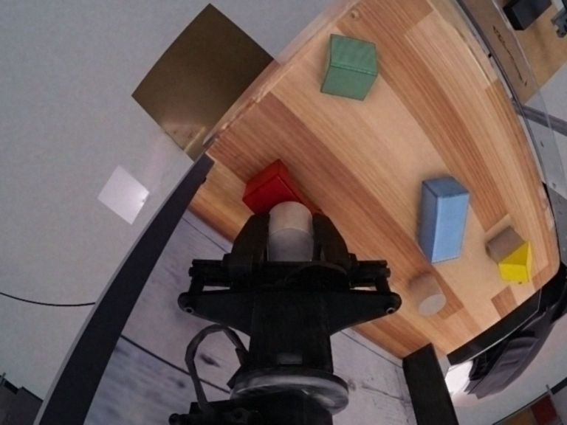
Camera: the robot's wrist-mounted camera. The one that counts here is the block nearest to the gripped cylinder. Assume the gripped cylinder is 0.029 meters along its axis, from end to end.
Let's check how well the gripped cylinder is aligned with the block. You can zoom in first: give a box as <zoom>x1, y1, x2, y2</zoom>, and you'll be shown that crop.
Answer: <zoom>210, 130, 380, 300</zoom>
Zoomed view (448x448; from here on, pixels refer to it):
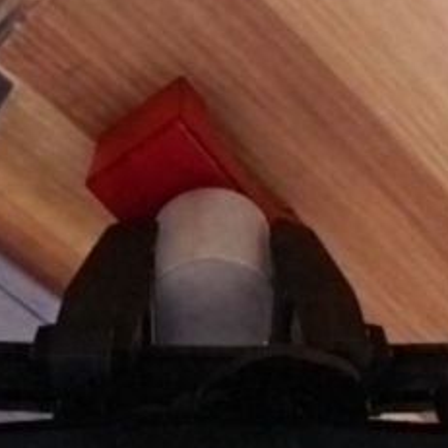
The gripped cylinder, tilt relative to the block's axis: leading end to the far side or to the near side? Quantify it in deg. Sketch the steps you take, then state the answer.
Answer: Leading end at (210, 238)
20 mm back along its center line: (211, 288)
If it were straight, that would be at (211, 287)
The difference has a component of 1.1 px to the far side
At about 3.75 px/mm, that's 1.1 / 3.75 = 0.3 mm
Its rear end leans asin(0.3 / 20) = 1° that way, so its leading end points to the near side
=> near side, 1°
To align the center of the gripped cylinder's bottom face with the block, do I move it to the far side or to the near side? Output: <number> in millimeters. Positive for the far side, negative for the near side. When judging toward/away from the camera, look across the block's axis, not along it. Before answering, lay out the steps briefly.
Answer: Leading end at (210, 238), block at (208, 240)
Gap along the axis ≈ 3.2 mm
Pushed straight on, it lands at (210, 232)
Its miss has a component of 8.1 px to the near side
Scale that way ≈ 3.5 px/mm
Offset = 8.1 / 3.5 = 2.3 mm
=> +2.3
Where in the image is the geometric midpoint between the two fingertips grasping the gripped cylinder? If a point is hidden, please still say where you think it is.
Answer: (210, 254)
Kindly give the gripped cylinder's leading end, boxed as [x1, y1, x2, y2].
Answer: [151, 186, 270, 287]
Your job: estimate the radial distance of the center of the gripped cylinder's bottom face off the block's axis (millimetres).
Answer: 2.4 mm
